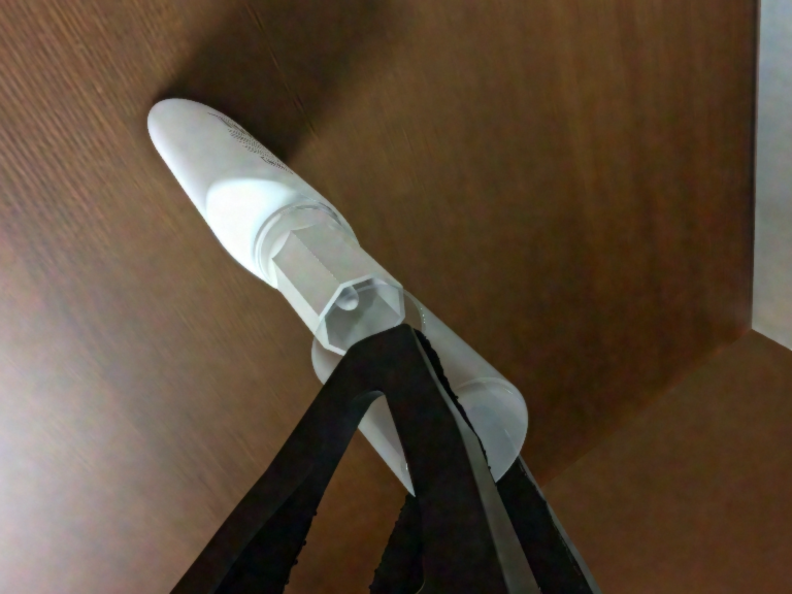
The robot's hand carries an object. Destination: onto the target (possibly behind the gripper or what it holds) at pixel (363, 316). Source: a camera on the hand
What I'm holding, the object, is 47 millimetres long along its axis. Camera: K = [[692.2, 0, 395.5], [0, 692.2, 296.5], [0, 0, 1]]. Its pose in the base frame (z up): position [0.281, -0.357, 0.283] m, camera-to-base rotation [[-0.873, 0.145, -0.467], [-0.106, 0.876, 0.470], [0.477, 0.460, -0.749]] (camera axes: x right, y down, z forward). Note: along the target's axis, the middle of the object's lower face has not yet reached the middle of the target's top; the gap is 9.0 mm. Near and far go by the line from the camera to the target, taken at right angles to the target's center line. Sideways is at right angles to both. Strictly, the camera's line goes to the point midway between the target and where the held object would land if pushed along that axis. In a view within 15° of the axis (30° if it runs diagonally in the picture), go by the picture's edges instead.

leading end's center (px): (370, 341)
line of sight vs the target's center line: 41 degrees
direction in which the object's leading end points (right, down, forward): [-0.46, -0.40, 0.80]
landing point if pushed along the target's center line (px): (354, 324)
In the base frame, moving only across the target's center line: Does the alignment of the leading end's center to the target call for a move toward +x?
no
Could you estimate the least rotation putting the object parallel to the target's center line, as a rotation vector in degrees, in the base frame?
[-4, -2, 0]
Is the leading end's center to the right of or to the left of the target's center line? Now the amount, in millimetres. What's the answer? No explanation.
left, 3 mm
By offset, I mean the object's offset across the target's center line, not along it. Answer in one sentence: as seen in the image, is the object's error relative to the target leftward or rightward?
Its error is leftward.
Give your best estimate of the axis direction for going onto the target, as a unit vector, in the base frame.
[0.00, 0.00, -1.00]
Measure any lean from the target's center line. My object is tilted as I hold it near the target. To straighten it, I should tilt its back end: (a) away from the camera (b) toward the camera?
a
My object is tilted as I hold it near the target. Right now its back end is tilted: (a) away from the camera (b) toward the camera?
b
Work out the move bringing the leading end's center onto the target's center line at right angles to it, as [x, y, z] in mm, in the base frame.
[-2.4, -1.8, 0.0]
